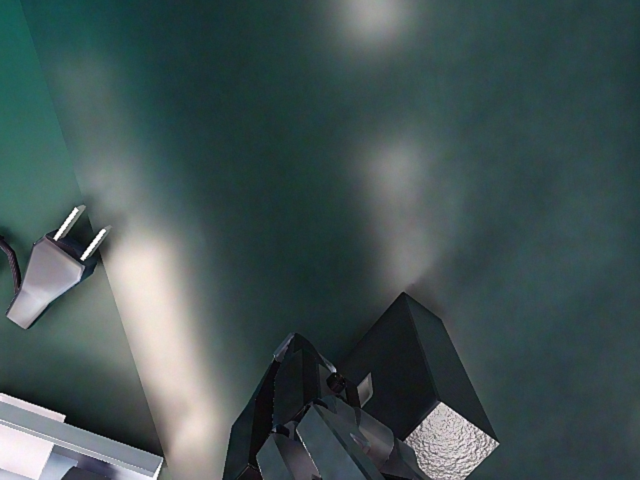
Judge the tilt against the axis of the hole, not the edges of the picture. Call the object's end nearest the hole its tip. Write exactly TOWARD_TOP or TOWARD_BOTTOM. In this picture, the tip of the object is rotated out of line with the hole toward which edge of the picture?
TOWARD_BOTTOM

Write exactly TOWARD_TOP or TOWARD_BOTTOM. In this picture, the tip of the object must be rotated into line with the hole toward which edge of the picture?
TOWARD_TOP

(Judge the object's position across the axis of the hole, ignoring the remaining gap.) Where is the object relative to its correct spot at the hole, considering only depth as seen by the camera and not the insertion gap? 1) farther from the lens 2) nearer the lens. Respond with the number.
2

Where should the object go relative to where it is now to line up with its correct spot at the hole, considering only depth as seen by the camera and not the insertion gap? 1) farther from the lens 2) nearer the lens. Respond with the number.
1

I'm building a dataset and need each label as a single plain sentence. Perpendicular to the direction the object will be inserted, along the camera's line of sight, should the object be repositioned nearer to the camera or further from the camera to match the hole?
It should be repositioned further from the camera.
